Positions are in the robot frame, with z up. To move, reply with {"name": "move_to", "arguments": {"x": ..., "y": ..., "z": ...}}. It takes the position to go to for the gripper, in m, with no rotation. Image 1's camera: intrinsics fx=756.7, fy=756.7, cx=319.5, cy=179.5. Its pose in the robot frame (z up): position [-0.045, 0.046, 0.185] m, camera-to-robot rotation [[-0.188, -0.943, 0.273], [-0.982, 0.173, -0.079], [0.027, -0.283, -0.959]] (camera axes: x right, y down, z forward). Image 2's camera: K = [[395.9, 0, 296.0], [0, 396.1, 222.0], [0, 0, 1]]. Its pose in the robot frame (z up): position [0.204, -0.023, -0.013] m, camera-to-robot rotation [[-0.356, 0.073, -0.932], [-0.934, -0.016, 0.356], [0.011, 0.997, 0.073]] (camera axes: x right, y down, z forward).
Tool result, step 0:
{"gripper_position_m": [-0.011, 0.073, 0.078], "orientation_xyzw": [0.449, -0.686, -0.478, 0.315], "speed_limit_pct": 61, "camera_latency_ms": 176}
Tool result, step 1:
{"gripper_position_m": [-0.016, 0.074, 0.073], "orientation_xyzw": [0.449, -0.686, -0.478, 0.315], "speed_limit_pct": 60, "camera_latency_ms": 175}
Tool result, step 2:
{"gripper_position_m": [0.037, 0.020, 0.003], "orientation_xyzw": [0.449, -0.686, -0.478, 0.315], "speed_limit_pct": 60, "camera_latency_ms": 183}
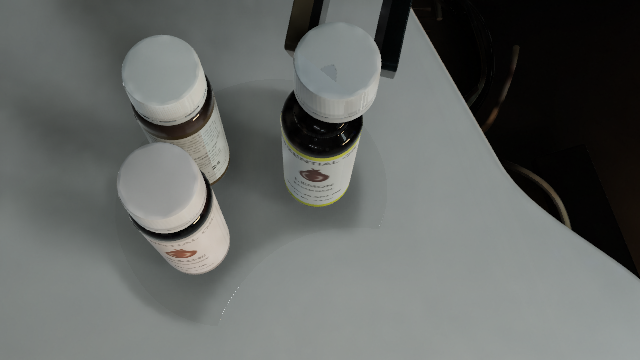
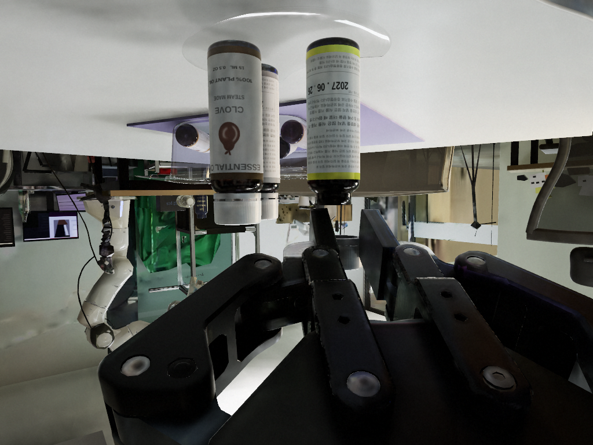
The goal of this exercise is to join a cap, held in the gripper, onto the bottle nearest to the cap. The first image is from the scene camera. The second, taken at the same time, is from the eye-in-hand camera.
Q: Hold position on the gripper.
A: {"name": "move_to", "arguments": {"x": 0.037, "y": 0.020, "z": 0.003}}
